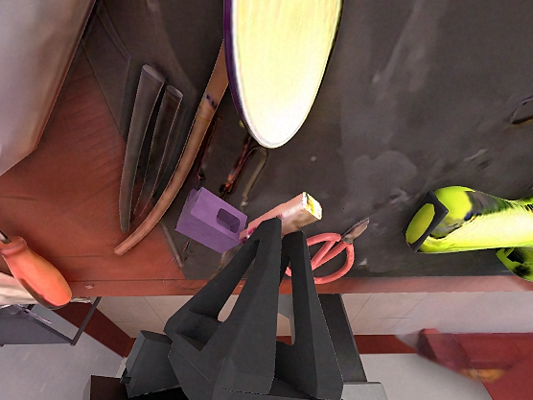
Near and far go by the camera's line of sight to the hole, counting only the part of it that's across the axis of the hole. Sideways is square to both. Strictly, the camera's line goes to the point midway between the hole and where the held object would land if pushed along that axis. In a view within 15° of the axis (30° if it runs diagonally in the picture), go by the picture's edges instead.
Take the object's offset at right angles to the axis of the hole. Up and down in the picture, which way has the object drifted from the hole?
Down
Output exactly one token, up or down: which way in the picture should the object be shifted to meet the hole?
up
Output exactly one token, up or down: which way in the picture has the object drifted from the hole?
down
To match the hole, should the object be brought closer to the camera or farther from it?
Closer
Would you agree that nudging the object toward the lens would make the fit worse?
No
